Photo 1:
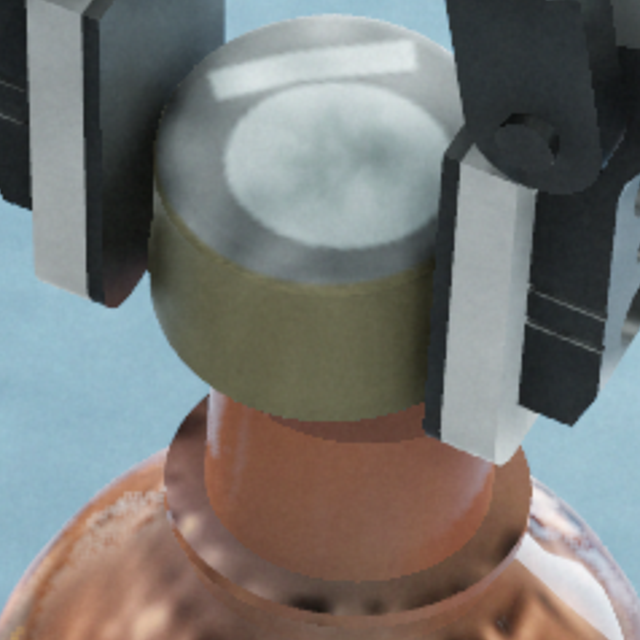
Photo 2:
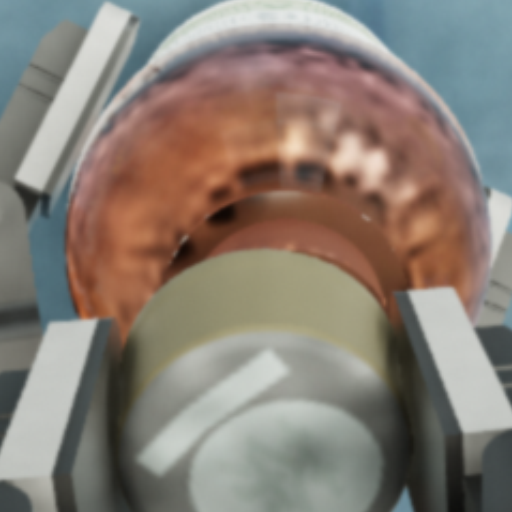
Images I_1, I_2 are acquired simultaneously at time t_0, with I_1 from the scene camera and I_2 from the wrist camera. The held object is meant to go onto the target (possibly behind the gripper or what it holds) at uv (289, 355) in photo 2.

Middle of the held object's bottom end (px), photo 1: [331, 277]
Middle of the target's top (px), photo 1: [360, 339]
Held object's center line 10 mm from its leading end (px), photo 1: [330, 203]
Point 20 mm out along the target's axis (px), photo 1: [374, 165]
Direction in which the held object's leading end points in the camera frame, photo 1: [-0.03, 0.61, 0.79]
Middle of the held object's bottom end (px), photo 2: [262, 375]
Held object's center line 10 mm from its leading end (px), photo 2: [264, 422]
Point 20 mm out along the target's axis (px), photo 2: [292, 419]
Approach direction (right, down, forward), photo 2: [-0.11, -0.24, 0.97]
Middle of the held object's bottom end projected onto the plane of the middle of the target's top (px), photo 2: [262, 358]
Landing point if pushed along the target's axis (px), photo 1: [328, 328]
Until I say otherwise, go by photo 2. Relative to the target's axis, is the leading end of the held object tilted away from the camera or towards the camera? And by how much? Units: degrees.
9.5 degrees towards
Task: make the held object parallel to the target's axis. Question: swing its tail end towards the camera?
Yes
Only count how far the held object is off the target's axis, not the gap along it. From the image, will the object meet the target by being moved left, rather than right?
No
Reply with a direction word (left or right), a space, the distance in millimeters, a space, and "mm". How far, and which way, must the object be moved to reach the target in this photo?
right 3 mm
